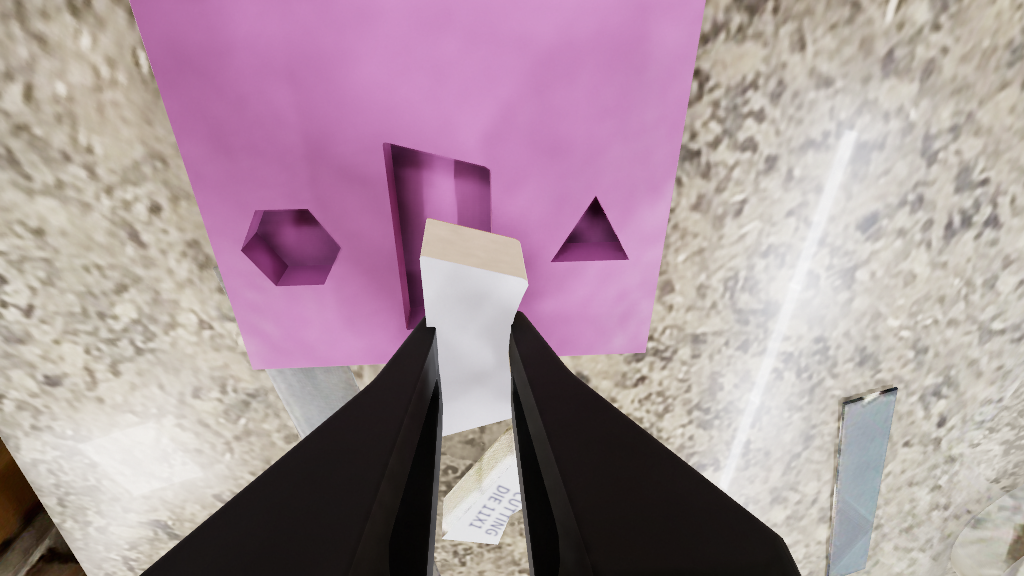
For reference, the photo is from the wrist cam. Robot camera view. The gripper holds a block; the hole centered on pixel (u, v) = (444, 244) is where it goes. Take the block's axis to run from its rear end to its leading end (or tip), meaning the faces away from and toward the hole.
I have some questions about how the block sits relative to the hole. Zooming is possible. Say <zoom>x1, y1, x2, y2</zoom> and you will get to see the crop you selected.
<zoom>220, 60, 640, 480</zoom>
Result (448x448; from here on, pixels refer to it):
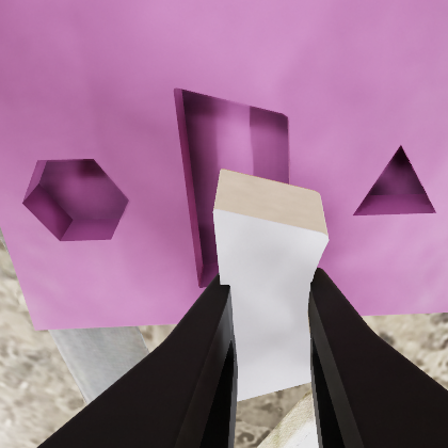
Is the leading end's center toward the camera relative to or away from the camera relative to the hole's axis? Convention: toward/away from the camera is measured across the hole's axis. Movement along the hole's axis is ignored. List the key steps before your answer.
Leading end at [274, 265], hole at [239, 196]
Gap along the axis ≈ 12.2 mm
Pushed straight in, it lands at [274, 237]
Its miss has a component of 39.6 px away from the camera
Scale that way ≈ 3.64 px/mm
Offset = 39.6 / 3.64 = 10.9 mm
Answer: Away
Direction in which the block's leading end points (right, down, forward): [-0.07, -0.52, 0.85]
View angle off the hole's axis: 27°
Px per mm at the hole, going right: 4.3
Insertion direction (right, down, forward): [-0.07, -0.52, 0.85]
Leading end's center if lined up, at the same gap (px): [236, 222]
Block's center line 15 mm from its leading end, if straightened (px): [275, 305]
